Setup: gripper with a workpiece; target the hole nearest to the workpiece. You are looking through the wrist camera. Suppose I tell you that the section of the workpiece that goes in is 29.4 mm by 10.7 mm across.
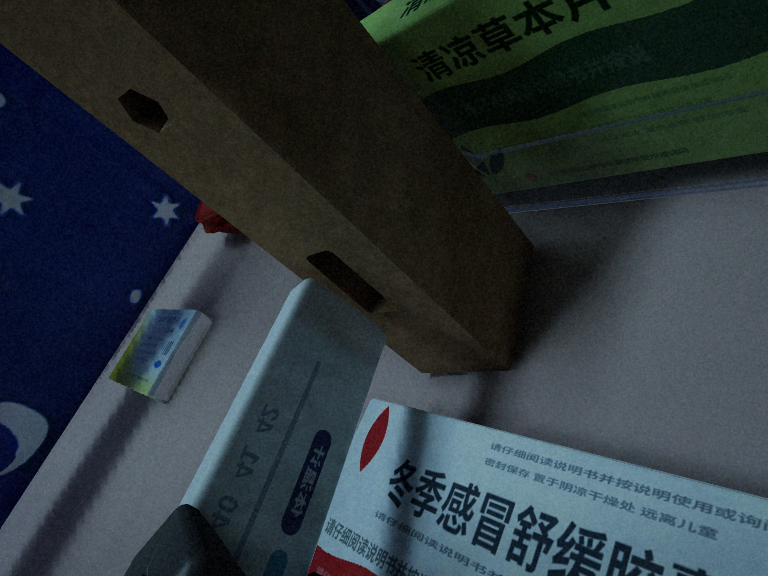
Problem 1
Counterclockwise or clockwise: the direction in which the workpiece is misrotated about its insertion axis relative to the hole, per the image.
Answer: counterclockwise
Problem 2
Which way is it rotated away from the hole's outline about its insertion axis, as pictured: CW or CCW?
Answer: CCW
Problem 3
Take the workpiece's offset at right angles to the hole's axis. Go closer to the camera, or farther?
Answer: Closer.
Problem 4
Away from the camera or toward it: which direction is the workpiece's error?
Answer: Away from the camera.
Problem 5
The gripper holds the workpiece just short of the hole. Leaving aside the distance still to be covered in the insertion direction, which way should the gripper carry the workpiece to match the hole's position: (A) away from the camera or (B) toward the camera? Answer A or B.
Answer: B
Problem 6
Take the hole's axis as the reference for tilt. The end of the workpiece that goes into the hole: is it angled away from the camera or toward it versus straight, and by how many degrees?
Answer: Away from the camera, 10°
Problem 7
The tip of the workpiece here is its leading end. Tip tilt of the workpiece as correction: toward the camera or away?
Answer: As correction, the tip should be tilted 10° toward the camera.
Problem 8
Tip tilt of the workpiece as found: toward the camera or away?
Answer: As found, the tip is tilted 10° away from the camera.
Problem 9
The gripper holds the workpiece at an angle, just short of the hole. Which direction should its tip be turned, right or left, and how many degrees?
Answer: Left, 2 degrees
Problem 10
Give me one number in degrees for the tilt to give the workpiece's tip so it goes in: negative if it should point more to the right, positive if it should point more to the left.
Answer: +2°
